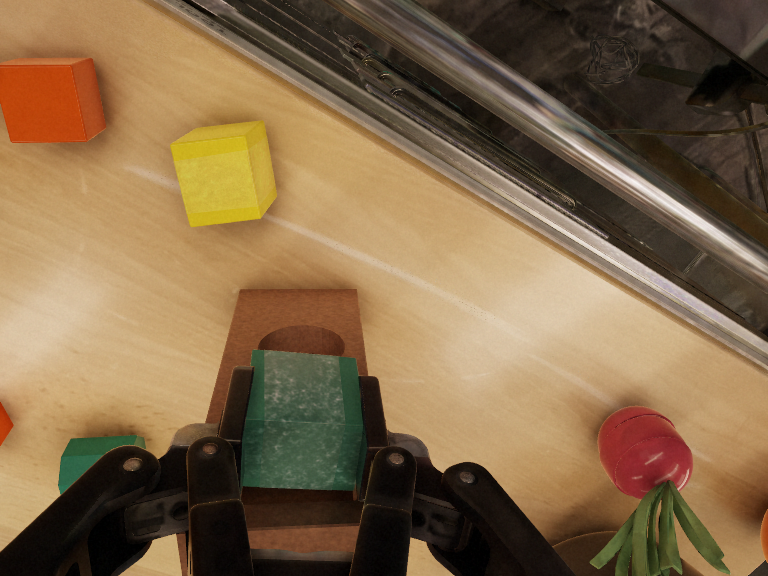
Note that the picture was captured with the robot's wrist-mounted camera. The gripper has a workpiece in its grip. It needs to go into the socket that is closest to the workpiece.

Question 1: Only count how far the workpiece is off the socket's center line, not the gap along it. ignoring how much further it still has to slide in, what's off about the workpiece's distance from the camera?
it's too close

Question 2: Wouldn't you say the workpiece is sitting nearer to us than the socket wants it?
Yes

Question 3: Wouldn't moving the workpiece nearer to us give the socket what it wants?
No

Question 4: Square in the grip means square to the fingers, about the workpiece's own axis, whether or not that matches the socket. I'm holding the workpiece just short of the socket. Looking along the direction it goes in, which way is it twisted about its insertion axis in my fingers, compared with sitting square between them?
Counterclockwise

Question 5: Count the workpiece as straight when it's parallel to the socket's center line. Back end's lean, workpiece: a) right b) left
a

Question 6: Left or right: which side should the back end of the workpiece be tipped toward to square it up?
Left

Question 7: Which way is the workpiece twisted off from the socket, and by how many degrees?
Counterclockwise, 2°
